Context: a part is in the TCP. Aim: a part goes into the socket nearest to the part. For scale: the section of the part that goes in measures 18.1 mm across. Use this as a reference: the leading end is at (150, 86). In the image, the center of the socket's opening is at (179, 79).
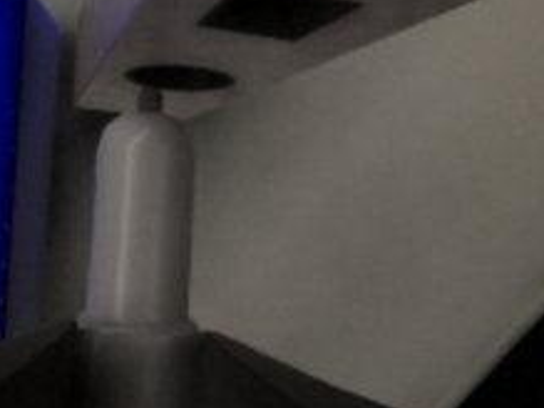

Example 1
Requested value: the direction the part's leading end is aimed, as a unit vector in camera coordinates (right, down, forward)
[0.06, -1.00, 0.02]
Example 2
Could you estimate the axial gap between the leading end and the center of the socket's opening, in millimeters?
3.4
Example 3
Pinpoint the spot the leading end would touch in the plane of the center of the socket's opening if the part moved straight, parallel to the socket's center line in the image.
(152, 68)
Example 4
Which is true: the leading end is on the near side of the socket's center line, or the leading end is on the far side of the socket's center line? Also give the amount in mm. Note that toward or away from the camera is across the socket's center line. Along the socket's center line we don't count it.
7.5 mm to the near side
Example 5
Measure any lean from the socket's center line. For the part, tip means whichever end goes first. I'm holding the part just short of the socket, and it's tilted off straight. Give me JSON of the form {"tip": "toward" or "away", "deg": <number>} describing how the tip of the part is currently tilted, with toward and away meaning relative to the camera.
{"tip": "away", "deg": 6}
